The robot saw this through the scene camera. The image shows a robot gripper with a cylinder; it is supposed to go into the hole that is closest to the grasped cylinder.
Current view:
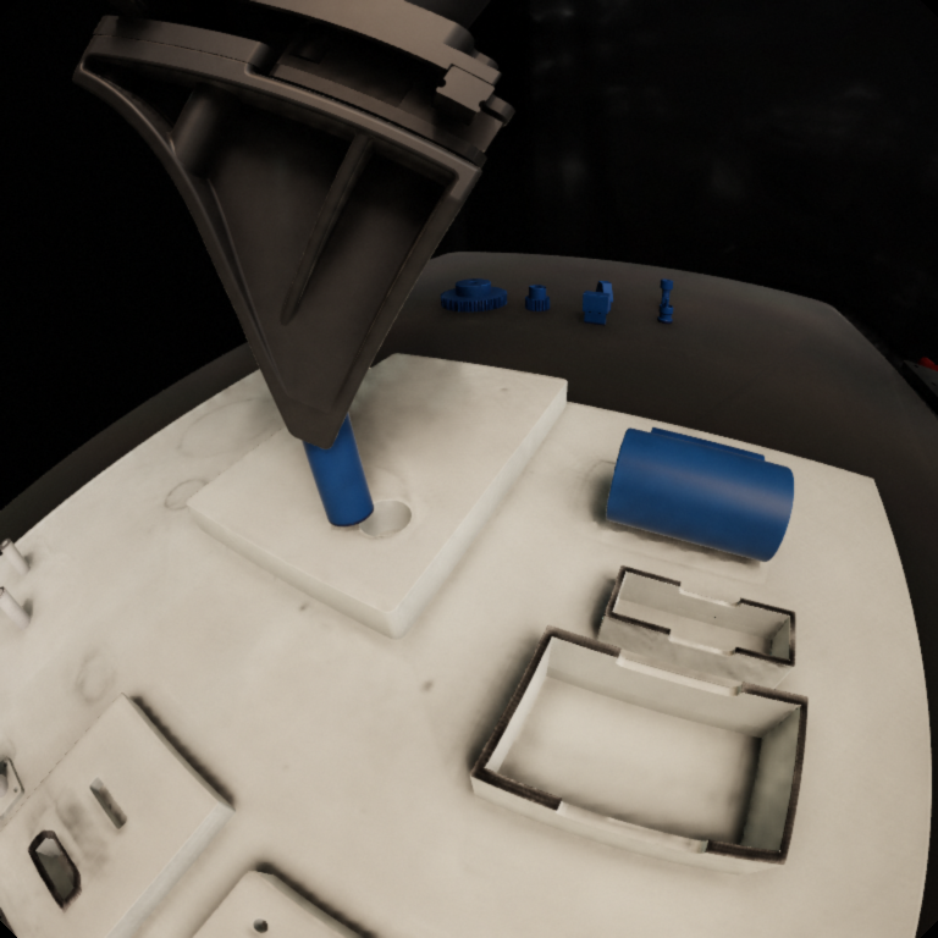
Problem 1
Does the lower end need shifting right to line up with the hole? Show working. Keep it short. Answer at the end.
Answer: Lower end at (351, 513), hole at (384, 517)
Gap along the axis ≈ 2.5 mm
Pushed straight in, it lands at (352, 519)
Its miss has a component of 31.3 px left
Scale that way ≈ 3.07 px/mm
Offset = 31.3 / 3.07 = 10.2 mm
=> yes

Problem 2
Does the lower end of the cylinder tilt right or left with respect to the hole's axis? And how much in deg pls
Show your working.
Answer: Lower end at (351, 513)
20 mm back along its center line: (334, 458)
If it were straight, that would be at (336, 463)
The difference has a component of 1.8 px left
At about 3.32 px/mm, that's 1.8 / 3.32 = 0.5 mm
Its rear end leans asin(0.5 / 20) = 1° that way, so its lower end points right
=> right, 1°

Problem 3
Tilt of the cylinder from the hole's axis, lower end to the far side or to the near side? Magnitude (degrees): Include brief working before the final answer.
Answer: If it were straight, the cylinder would be seen about 51° from end-on
It's seen about 59° from end-on
Its rear end leans 59 - 51 = 8° to the far side, so its lower end points to the near side
=> near side, 8°
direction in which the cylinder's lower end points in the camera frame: [0.13, 0.87, 0.48]
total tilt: 9°
